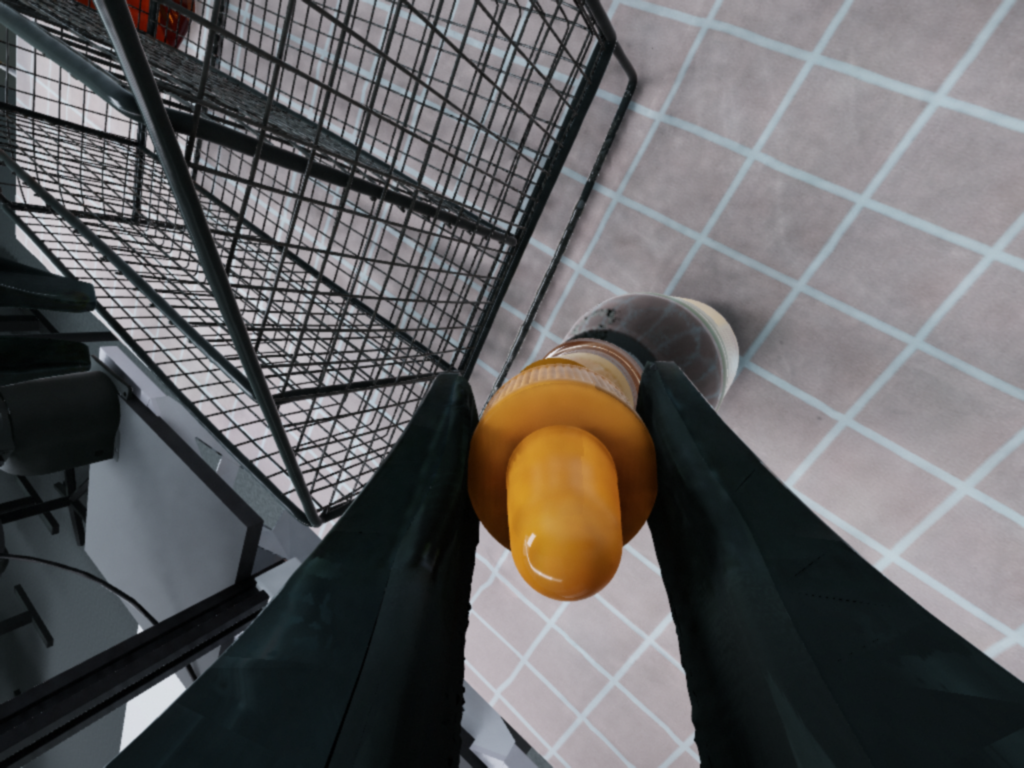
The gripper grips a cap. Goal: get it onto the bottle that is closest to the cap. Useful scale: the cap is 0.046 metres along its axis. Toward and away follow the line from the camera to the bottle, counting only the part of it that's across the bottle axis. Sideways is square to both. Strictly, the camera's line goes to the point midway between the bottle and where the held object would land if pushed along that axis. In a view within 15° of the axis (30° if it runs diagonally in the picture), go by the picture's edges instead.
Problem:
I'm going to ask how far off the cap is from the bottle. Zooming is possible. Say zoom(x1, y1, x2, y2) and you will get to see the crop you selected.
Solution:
zoom(270, 210, 750, 690)
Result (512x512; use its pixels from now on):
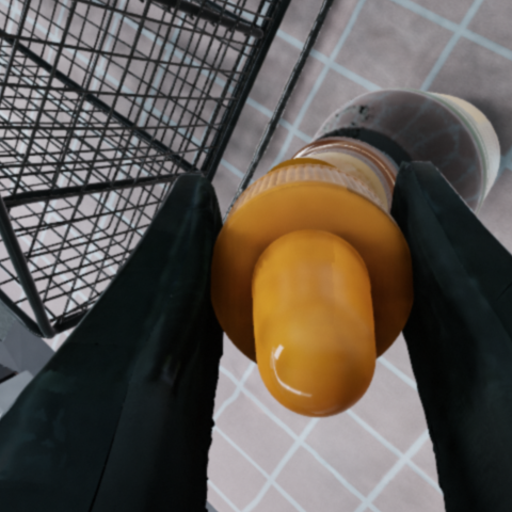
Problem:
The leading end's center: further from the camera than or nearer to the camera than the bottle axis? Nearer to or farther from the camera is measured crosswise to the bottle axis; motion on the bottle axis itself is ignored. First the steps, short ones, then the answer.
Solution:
Leading end at [307, 250], bottle at [305, 220]
Gap along the axis ≈ 8.6 mm
Pushed straight on, it lands at [324, 239]
Its miss has a component of 7.2 px nearer to the camera
Scale that way ≈ 4.52 px/mm
Offset = 7.2 / 4.52 = 1.6 mm
Answer: nearer
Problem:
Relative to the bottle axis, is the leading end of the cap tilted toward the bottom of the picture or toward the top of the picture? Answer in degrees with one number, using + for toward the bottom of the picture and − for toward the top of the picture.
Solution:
-11
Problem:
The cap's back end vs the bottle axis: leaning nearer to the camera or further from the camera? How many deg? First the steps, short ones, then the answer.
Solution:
Leading end at [307, 250]
30 mm back along its center line: [311, 313]
If it were straight, that would be at [216, 309]
The difference has a component of 69.2 px nearer to the camera
At about 6.5 px/mm, that's 69.2 / 6.5 = 10.6 mm
Its back end leans asin(10.6 / 30) = 21° that way, so its leading end points further from the camera
Answer: nearer, 21°
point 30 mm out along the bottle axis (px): [224, 261]
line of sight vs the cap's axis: 15°
